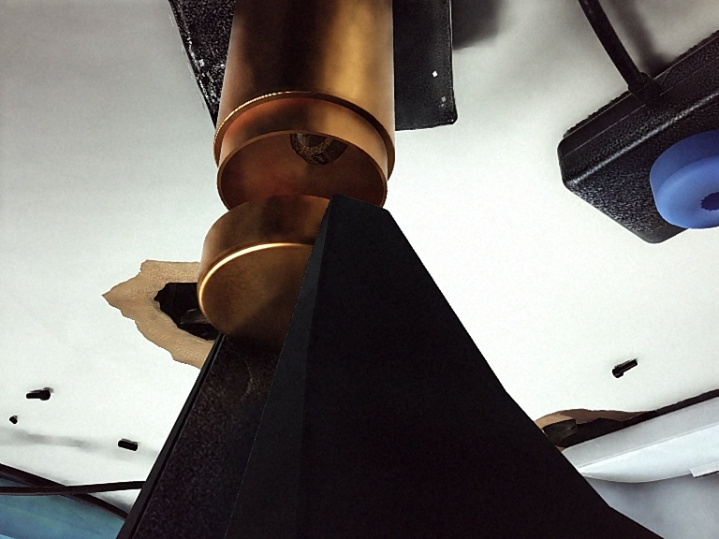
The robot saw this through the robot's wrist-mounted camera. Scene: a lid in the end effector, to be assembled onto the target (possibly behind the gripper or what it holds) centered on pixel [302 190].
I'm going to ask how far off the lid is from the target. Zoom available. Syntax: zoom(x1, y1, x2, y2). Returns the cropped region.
zoom(170, 60, 450, 340)
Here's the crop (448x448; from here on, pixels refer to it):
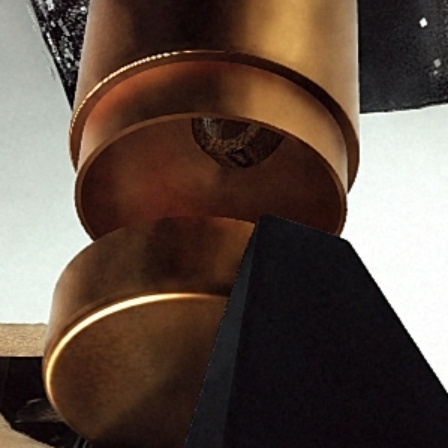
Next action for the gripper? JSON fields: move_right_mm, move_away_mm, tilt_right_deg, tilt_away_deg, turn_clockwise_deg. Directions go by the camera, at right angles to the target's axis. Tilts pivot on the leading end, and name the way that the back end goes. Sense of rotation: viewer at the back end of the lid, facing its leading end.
{"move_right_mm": 0.1, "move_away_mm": -6.6, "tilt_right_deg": 0, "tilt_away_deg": 4, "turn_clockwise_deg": 0}
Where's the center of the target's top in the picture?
[211, 209]
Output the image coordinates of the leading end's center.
[203, 318]
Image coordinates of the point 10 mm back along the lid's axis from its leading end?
[199, 391]
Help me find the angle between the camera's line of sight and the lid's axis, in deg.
51
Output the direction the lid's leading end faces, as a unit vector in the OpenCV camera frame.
[0.00, -0.78, 0.62]
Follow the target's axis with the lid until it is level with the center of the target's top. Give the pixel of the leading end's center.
[208, 246]
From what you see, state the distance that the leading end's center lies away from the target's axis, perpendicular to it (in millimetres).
6.6
